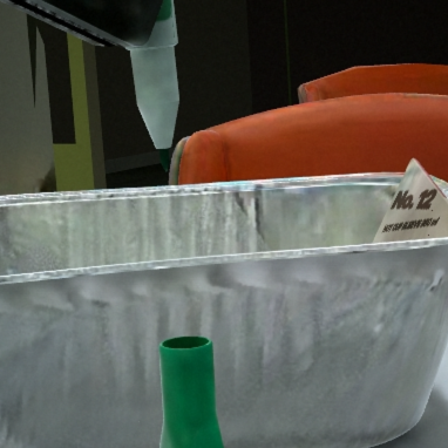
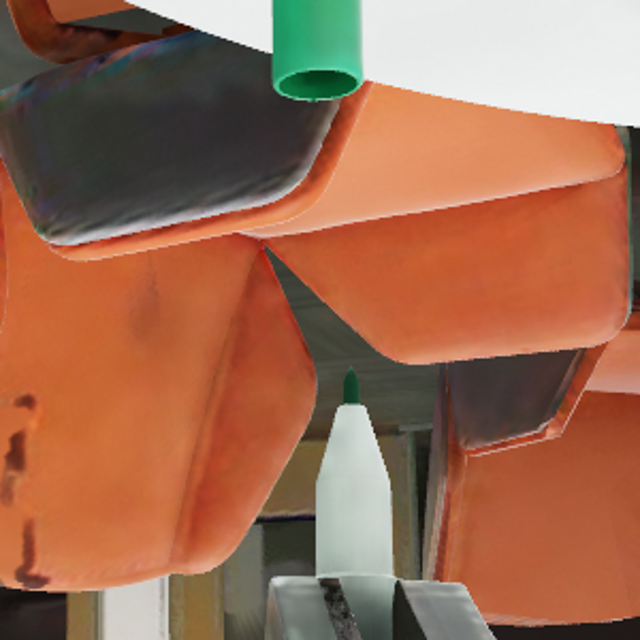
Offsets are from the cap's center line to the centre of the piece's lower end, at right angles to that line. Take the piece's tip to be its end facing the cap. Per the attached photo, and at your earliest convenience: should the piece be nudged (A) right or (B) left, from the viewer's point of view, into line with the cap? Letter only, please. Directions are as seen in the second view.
B
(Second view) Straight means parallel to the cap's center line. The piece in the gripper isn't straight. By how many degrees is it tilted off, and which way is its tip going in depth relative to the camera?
4°, tip away from the camera
